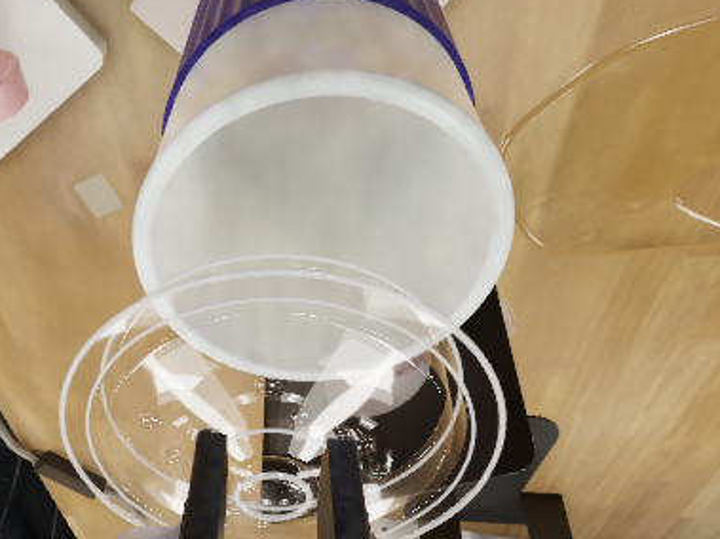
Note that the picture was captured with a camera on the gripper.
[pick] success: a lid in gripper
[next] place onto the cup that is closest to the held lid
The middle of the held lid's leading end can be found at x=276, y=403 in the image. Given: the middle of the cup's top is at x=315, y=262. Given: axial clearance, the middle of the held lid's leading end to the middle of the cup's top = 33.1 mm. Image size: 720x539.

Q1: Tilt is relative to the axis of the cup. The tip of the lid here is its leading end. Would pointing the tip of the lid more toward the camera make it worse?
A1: No

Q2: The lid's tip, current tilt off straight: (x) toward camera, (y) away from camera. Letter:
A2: y

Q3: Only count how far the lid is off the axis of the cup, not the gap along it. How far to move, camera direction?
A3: 13.2 mm toward the camera.

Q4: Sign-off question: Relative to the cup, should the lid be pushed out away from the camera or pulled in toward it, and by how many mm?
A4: In toward the camera, 13.2 mm

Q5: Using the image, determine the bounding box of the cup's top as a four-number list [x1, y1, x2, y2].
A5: [132, 75, 514, 383]

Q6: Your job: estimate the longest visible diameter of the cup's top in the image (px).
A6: 385 px

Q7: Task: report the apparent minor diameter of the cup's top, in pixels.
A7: 305 px

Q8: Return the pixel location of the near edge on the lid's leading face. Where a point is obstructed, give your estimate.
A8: x=271, y=250

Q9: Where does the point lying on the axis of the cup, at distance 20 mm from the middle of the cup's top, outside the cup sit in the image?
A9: x=317, y=321

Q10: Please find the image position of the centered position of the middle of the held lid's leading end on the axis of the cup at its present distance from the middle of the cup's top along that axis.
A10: x=318, y=364

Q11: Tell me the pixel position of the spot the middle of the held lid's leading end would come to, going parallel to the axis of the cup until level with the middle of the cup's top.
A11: x=278, y=303

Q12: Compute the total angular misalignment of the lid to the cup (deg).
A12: 5 degrees
